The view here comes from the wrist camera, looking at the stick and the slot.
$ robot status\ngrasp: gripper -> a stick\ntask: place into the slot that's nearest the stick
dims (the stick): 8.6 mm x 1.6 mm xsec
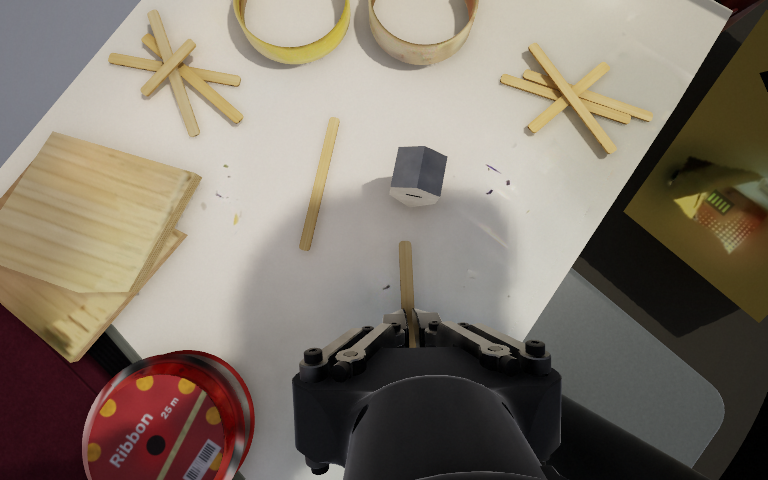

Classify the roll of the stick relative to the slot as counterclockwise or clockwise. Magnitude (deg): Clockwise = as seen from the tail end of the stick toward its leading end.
Hard to tell from this view: somewhere between 33.0 degrees clockwise and 5.0 degrees counterclockwise. I'd look again from closer, or from another side.

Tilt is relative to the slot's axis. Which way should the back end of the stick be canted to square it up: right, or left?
It should be canted left.

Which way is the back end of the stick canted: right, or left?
It's canted right.

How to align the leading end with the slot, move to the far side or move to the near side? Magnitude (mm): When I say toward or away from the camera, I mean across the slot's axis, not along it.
Hard to tell from this view: somewhere between 1.0 mm to the near side and 10.0 mm to the far side. I'd look again from closer, or from another side.

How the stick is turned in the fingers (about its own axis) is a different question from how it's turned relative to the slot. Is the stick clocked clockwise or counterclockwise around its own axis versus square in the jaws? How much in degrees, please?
Can't tell exactly from this view: somewhere between 38.0 degrees clockwise and 0.0 degrees. A closer look or another angle would help.

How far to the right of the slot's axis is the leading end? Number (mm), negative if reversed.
-0.2
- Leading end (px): (404, 240)
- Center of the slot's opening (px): (413, 195)
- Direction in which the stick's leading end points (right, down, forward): [-0.04, -0.99, 0.17]
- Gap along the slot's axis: 33.2 mm
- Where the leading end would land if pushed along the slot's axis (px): (413, 194)
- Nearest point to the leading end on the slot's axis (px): (404, 241)
